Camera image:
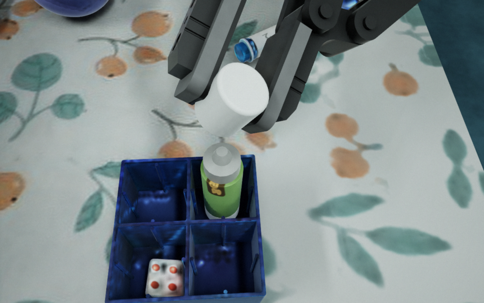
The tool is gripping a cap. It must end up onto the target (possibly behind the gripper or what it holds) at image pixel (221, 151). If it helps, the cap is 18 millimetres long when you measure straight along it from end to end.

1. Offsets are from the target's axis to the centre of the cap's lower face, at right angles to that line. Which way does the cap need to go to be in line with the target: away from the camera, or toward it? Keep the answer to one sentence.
It needs to go toward the camera.
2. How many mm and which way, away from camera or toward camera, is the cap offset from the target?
3.1 mm away from the camera.
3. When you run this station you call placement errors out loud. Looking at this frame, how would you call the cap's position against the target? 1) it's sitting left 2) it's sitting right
1
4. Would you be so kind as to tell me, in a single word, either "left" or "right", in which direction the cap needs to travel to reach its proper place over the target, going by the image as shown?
right
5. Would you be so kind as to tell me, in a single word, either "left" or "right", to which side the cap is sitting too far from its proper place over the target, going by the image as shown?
left
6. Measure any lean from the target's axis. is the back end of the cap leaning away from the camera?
no
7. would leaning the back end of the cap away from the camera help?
yes
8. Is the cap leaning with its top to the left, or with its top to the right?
Top to the right
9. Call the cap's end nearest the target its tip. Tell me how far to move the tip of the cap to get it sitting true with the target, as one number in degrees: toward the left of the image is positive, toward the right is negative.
-26°
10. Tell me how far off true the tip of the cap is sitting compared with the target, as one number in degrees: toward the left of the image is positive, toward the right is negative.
26°
